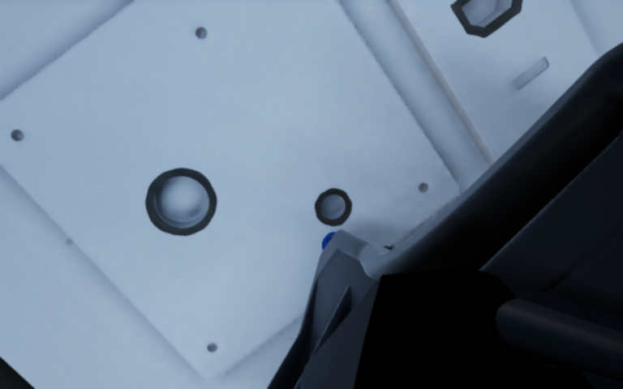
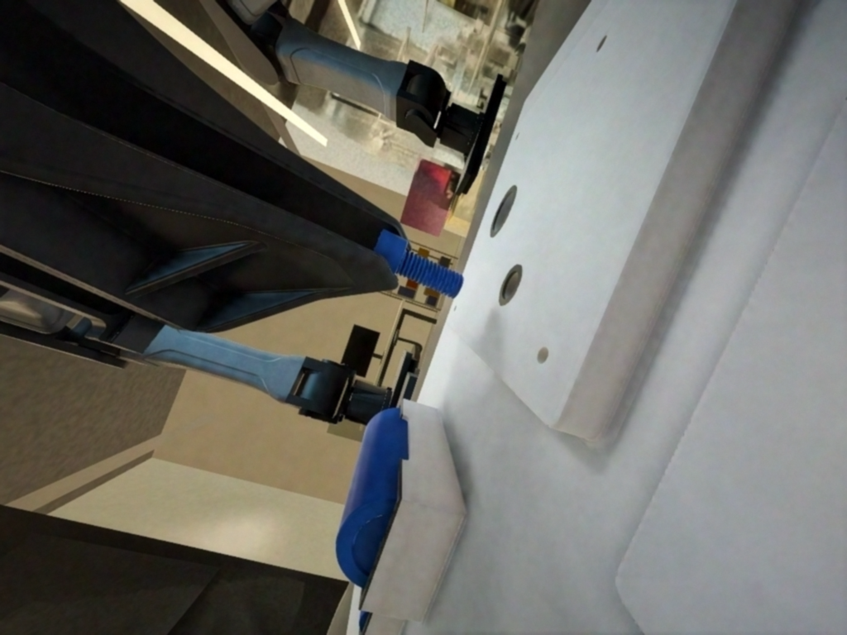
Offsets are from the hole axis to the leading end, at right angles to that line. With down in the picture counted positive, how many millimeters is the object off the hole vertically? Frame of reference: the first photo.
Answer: 9 mm
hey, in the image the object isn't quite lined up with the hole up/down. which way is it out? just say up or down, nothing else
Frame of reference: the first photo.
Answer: down
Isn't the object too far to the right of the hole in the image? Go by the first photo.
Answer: No
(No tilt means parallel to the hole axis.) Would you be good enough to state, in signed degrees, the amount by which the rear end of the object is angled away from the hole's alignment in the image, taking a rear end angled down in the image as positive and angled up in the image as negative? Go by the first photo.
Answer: -7.2°
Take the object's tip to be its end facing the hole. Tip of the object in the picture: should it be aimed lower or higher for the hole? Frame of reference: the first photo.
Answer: higher
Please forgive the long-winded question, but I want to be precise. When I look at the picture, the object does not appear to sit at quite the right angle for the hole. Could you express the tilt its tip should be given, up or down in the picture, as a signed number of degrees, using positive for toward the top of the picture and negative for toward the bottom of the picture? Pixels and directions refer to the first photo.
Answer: +7.2°
